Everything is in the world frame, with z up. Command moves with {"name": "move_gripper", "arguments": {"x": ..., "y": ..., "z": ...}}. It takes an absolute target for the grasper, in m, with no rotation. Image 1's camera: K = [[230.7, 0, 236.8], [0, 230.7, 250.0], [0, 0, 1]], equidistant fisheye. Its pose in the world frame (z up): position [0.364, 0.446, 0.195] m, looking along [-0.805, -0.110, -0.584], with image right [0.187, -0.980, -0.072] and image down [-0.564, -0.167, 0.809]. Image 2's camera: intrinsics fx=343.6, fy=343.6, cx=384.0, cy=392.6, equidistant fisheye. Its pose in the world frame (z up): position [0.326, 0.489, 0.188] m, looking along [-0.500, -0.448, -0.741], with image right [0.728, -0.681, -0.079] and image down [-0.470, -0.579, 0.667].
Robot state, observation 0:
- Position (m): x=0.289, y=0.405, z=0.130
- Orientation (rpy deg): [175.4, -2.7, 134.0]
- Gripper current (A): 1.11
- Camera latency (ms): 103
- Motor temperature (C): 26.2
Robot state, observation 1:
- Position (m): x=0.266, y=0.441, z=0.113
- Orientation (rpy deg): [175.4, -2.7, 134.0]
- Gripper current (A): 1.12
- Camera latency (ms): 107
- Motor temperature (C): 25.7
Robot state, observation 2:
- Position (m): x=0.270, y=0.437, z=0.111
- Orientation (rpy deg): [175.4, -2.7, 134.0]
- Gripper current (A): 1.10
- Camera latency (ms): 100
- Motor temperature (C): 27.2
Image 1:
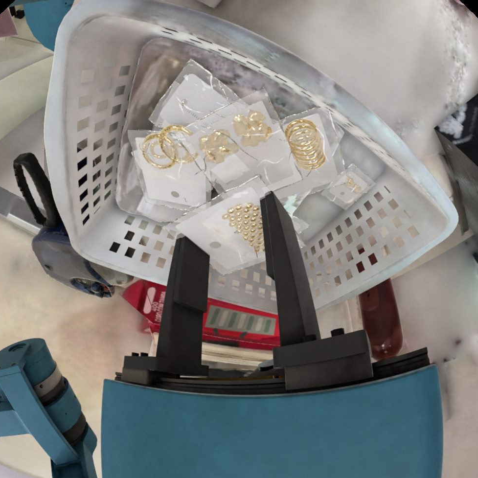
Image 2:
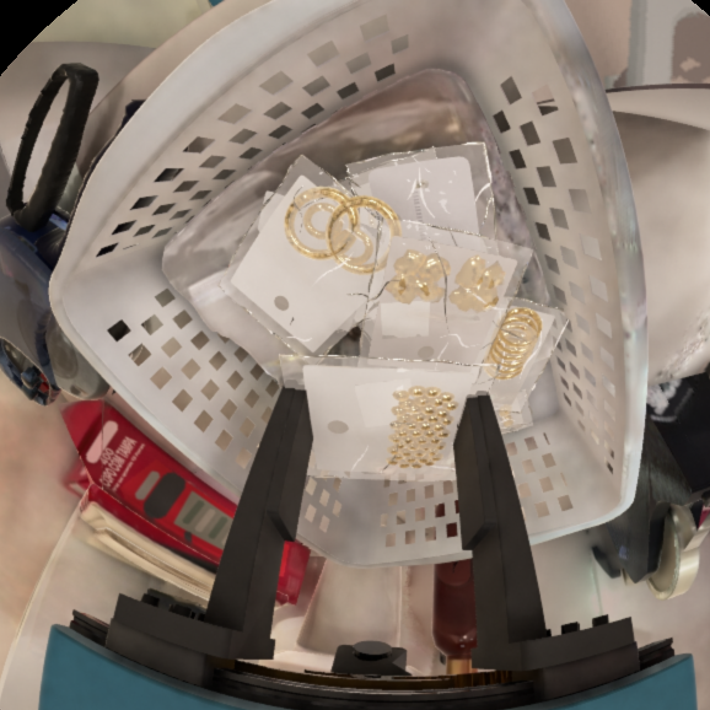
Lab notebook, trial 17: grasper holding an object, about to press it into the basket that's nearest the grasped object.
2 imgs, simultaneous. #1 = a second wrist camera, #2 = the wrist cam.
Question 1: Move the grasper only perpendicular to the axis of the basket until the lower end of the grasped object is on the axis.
{"name": "move_gripper", "arguments": {"x": 0.263, "y": 0.428, "z": 0.111}}
